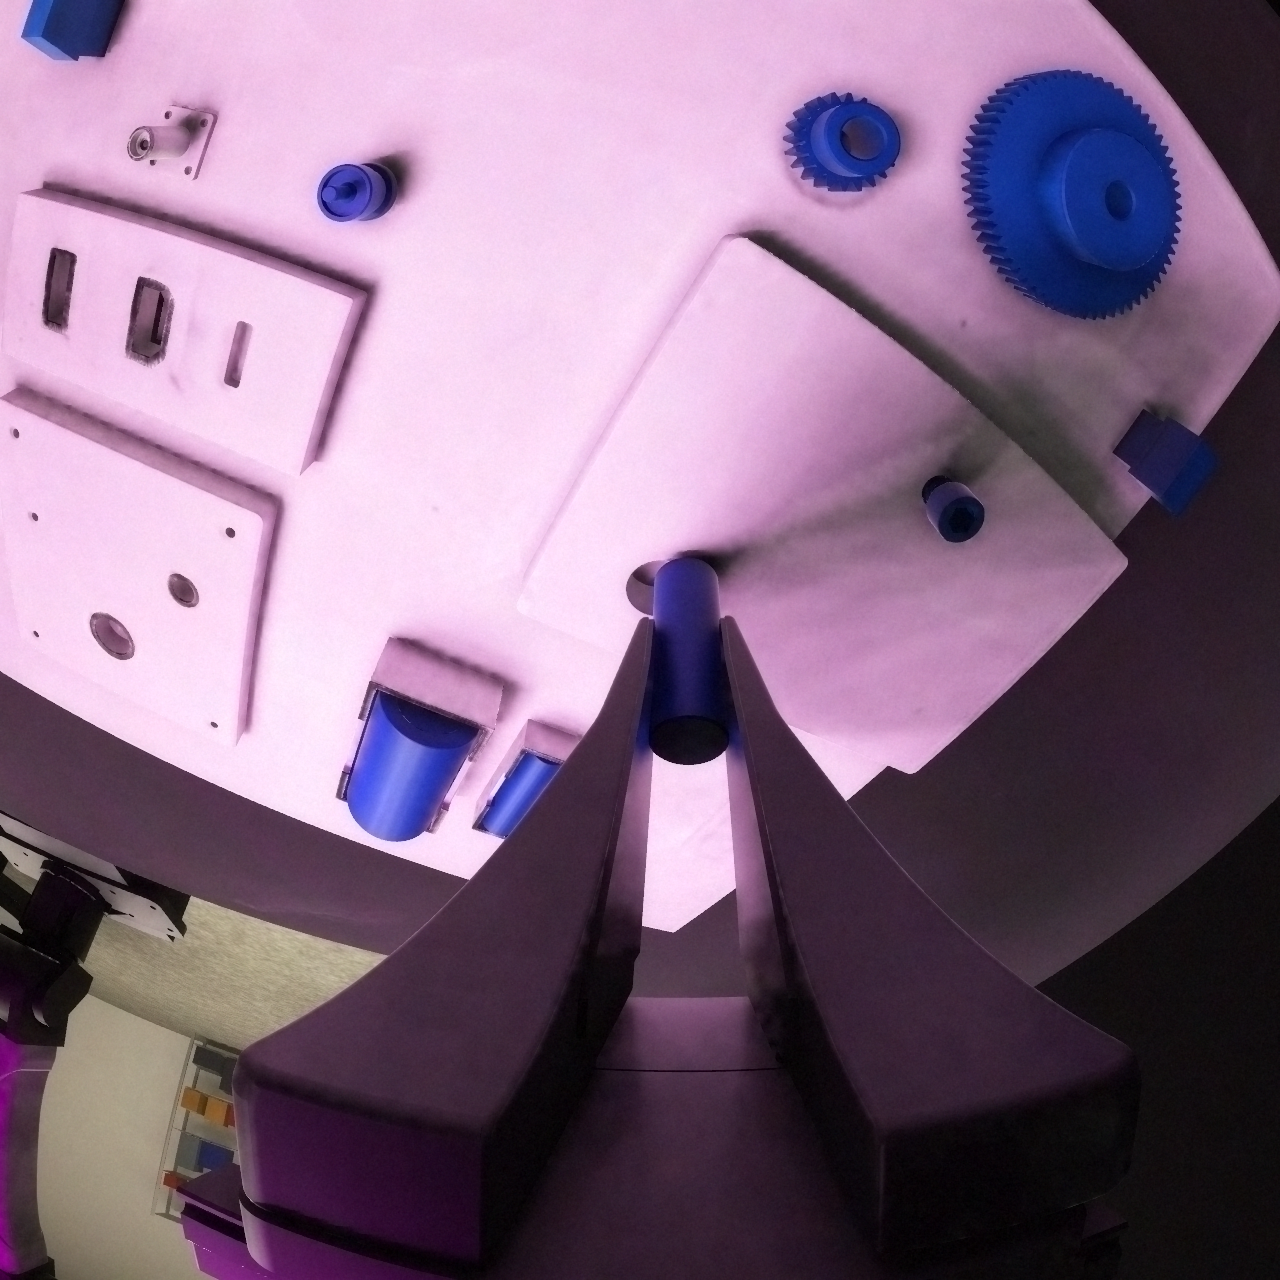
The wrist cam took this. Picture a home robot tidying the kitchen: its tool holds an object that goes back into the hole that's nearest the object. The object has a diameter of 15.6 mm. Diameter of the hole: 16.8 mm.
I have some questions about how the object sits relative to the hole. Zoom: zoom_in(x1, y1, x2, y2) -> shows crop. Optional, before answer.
zoom_in(460, 420, 810, 770)
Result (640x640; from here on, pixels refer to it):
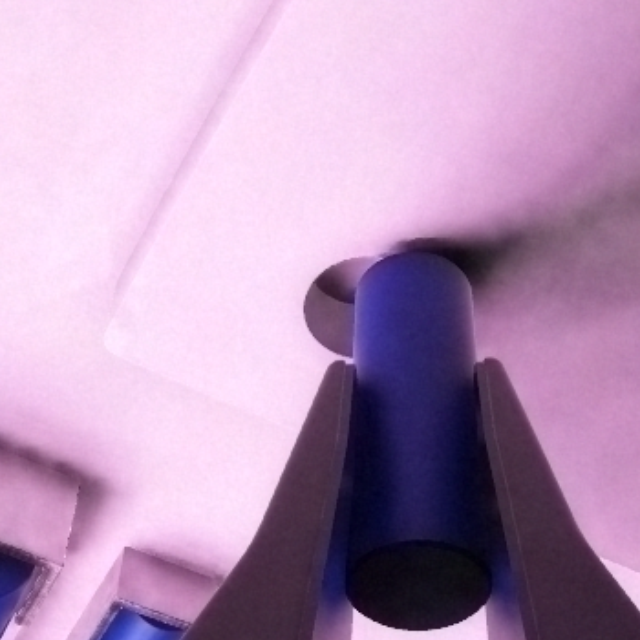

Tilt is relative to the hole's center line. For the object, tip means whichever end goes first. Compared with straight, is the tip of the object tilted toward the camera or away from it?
The tip is tilted 4° toward the camera.

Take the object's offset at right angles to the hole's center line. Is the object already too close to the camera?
Yes

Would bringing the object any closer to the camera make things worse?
Yes

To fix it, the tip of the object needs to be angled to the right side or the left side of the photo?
It needs to be angled to the left side.

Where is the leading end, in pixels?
[413, 296]

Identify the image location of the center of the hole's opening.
[365, 309]

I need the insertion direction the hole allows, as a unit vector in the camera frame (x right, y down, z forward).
[-0.01, -0.63, 0.78]

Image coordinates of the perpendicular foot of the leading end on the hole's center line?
[366, 320]
